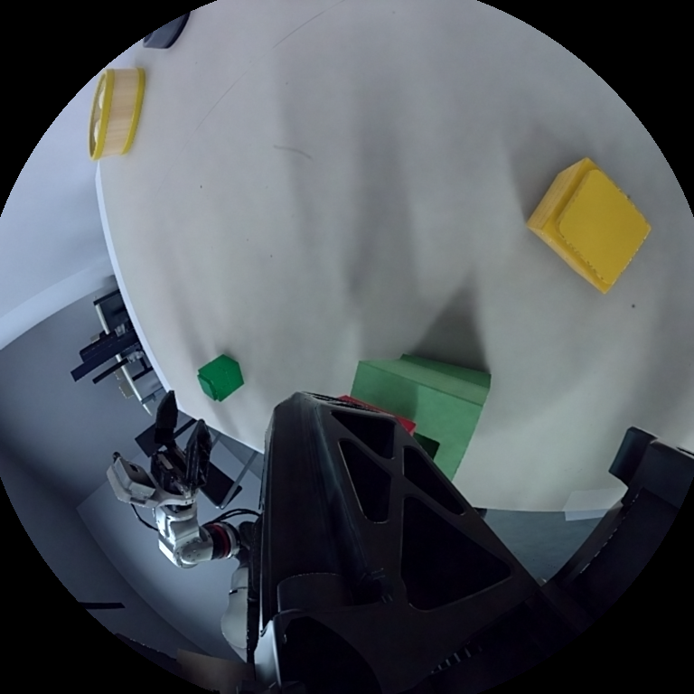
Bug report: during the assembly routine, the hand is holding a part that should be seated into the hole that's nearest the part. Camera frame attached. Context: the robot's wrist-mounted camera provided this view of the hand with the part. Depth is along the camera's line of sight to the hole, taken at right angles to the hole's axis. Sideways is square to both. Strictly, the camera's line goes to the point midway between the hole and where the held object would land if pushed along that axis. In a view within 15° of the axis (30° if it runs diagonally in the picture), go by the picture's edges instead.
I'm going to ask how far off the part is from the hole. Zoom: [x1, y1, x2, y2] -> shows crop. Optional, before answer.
[270, 330, 490, 550]
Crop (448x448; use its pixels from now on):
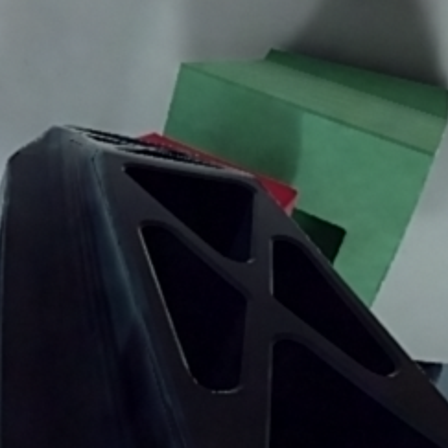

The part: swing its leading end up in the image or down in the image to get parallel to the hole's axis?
Down

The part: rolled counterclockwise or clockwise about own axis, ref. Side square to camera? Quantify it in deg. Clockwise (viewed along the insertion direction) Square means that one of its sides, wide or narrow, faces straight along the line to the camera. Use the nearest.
Counterclockwise, 31°

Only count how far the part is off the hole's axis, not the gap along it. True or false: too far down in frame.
False

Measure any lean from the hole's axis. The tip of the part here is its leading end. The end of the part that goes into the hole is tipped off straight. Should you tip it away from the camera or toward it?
toward

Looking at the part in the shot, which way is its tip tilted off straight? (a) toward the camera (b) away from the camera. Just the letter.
b
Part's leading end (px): (199, 231)
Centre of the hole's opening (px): (242, 267)
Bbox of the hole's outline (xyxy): [156, 162, 347, 364]
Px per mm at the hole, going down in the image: 4.6
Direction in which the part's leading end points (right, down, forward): [0.48, 0.01, 0.88]

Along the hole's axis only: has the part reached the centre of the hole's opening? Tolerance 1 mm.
No
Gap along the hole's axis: 7 mm
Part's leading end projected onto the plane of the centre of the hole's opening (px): (215, 221)
